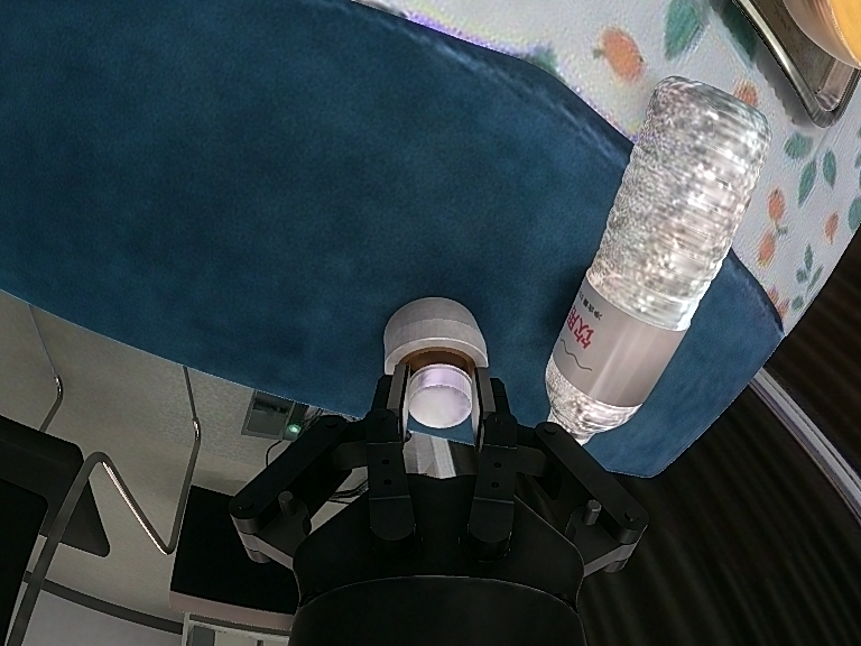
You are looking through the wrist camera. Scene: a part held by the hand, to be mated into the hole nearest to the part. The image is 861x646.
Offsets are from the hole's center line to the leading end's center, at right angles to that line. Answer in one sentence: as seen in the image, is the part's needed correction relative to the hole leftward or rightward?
Its needed correction is leftward.
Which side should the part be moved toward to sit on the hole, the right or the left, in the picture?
left
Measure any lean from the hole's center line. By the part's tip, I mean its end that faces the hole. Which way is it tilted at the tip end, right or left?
right
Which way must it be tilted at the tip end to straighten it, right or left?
left
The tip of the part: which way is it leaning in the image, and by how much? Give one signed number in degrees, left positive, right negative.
-2.6°
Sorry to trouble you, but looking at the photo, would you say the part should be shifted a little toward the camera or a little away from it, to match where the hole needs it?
toward
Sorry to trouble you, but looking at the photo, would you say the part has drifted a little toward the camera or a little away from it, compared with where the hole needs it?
away
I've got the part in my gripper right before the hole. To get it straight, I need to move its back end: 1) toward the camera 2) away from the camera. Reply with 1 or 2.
2
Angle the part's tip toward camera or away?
toward
